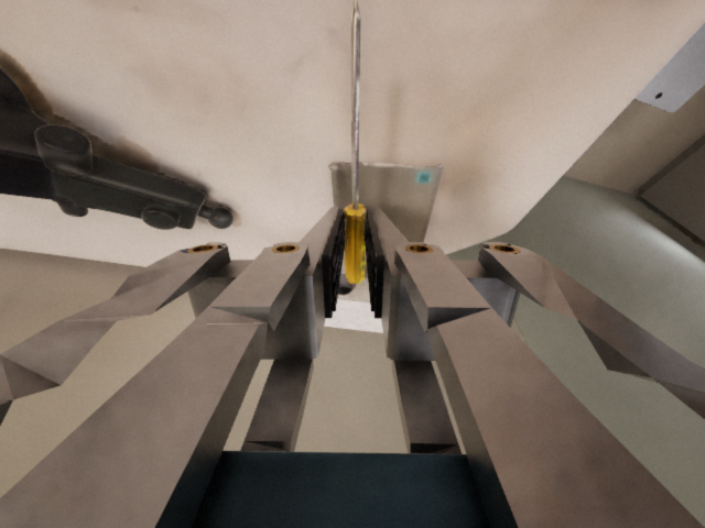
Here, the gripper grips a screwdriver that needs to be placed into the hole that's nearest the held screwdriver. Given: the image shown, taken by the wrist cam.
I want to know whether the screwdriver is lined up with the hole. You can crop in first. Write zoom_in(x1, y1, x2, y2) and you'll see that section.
zoom_in(300, 210, 420, 330)
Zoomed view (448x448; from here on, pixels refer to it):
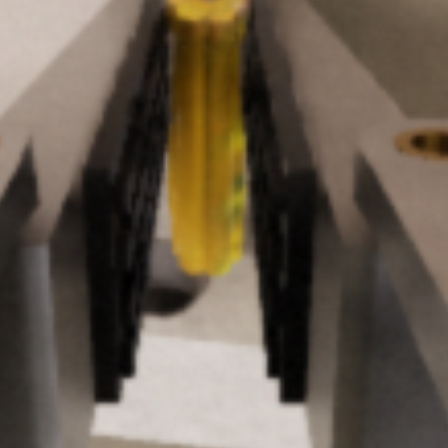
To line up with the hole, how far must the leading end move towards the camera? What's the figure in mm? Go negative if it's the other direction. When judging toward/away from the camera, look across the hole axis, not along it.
1
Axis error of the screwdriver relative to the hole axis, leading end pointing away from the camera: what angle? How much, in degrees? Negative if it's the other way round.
1
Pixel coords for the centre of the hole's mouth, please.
(157, 275)
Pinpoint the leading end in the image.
(207, 255)
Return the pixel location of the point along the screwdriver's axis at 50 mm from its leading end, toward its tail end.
(207, 38)
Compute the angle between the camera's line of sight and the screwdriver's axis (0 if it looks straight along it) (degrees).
38°
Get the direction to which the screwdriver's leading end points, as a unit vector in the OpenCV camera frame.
[0.01, 0.66, 0.75]
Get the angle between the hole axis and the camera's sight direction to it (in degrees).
38°
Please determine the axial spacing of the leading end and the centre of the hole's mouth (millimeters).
4 mm
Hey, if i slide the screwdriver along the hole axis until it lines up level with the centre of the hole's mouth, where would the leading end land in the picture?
(207, 268)
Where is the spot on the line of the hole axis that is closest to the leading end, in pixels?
(156, 262)
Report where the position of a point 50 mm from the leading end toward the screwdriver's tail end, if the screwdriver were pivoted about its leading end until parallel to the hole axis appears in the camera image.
(208, 33)
